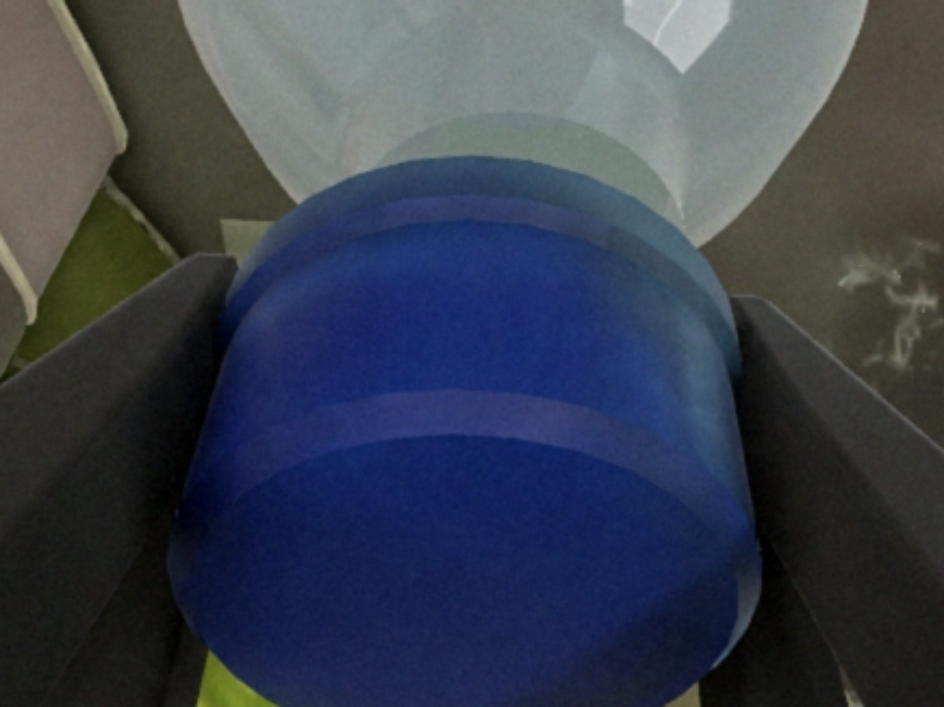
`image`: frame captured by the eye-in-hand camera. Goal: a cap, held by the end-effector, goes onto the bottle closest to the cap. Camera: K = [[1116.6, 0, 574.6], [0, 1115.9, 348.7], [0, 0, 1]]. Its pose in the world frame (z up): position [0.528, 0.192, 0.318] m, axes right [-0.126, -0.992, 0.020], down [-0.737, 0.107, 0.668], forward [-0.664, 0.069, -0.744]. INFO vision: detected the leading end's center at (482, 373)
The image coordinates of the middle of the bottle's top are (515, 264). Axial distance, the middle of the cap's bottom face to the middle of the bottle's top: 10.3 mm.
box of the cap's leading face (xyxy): [223, 156, 737, 531]
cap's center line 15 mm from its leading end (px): (472, 547)
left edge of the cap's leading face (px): (222, 361)
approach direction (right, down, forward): [-0.02, -0.67, 0.74]
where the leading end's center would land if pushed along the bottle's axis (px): (488, 281)
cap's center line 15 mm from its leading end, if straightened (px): (471, 545)
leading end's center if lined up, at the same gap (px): (512, 356)
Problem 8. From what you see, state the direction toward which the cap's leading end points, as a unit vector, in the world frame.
[0.01, 0.00, -1.00]
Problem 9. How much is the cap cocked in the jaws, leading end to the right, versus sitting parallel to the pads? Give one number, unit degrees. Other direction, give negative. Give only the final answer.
1
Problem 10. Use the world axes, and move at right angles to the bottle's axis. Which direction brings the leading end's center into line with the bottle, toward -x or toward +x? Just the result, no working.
+x
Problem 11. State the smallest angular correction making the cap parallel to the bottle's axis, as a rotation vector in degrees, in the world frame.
[0, 1, 0]
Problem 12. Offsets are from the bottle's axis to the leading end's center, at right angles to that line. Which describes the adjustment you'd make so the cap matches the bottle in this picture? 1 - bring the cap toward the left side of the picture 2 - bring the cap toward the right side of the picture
2
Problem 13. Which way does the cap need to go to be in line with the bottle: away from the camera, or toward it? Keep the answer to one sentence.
It needs to go toward the camera.
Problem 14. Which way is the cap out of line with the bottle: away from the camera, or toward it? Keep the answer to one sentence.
It is out of line away from the camera.
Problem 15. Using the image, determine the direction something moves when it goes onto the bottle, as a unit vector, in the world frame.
[0.00, 0.00, -1.00]
